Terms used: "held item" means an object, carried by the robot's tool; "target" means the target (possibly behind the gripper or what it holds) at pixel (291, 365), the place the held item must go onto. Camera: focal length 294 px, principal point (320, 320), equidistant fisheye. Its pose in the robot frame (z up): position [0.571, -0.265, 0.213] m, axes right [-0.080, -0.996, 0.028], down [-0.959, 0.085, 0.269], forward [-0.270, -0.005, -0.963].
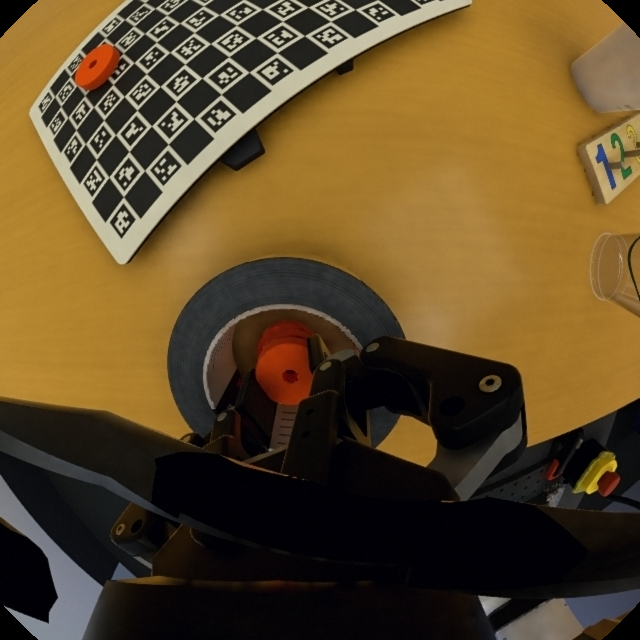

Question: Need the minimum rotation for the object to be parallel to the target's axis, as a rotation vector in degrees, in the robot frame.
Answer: [-3, 2, 0]
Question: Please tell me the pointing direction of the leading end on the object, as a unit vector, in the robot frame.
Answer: [0.04, 0.05, -1.00]
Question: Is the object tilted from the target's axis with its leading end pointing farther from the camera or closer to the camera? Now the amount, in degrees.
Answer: closer, 1°
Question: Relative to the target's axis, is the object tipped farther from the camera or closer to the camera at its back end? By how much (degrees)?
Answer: farther, 1°
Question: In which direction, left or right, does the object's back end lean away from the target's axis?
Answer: right
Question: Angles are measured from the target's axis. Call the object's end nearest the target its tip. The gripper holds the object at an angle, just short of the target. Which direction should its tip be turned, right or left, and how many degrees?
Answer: Right, 3 degrees
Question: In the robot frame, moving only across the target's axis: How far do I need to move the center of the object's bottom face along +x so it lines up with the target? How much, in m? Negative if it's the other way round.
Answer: 0.000
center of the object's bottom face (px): (290, 367)
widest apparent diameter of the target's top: 66 px
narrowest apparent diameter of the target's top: 59 px
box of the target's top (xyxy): [258, 335, 323, 393]
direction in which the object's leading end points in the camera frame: [-0.08, -0.30, 0.95]
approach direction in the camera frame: [-0.03, -0.27, 0.96]
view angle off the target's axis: 25°
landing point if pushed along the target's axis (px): (290, 365)
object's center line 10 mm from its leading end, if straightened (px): (289, 375)
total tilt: 4°
